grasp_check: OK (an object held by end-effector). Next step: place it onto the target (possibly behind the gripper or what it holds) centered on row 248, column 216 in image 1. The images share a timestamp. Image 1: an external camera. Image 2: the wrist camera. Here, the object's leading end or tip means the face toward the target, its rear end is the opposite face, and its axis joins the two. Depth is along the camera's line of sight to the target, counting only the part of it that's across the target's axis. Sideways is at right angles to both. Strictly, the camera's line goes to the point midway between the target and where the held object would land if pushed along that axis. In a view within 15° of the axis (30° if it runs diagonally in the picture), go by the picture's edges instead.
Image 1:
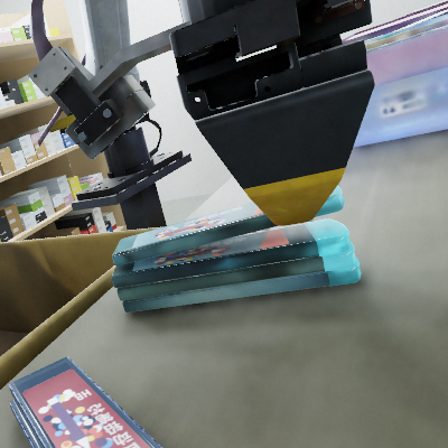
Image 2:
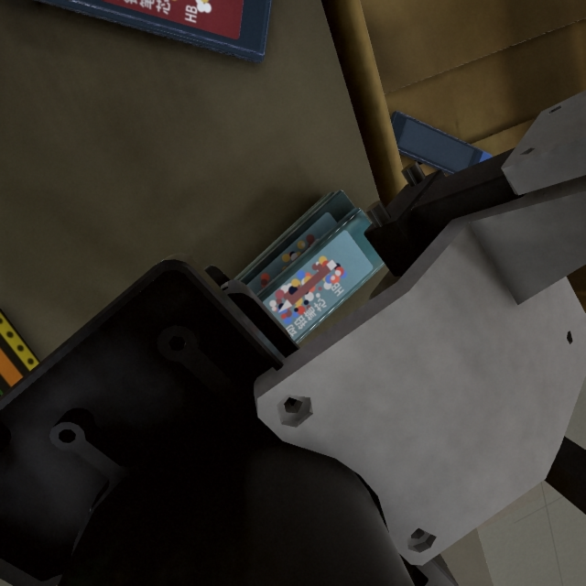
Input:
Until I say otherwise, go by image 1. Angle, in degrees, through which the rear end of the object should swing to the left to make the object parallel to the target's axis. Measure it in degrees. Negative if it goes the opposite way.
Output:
-5
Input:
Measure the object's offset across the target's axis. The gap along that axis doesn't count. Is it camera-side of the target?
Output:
No.
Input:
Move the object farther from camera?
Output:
No
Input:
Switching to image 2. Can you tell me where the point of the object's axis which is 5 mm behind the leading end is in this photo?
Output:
[288, 310]
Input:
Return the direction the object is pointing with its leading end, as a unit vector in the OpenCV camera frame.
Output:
[-0.25, -0.16, 0.96]
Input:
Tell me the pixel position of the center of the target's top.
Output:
[276, 290]
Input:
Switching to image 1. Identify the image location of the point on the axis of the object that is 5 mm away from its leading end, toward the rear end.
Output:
[215, 224]
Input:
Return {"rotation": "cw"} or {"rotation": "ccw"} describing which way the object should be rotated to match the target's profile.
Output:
{"rotation": "ccw"}
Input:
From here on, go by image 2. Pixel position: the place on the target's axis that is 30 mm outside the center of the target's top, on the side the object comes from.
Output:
[287, 306]
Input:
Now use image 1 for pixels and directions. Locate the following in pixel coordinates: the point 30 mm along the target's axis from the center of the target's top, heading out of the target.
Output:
[204, 196]
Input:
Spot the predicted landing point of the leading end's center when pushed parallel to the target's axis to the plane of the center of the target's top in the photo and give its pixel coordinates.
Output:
[220, 242]
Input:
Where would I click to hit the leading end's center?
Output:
[218, 233]
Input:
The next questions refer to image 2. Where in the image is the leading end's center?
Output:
[286, 307]
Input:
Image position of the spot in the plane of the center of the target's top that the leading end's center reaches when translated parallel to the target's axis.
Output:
[284, 304]
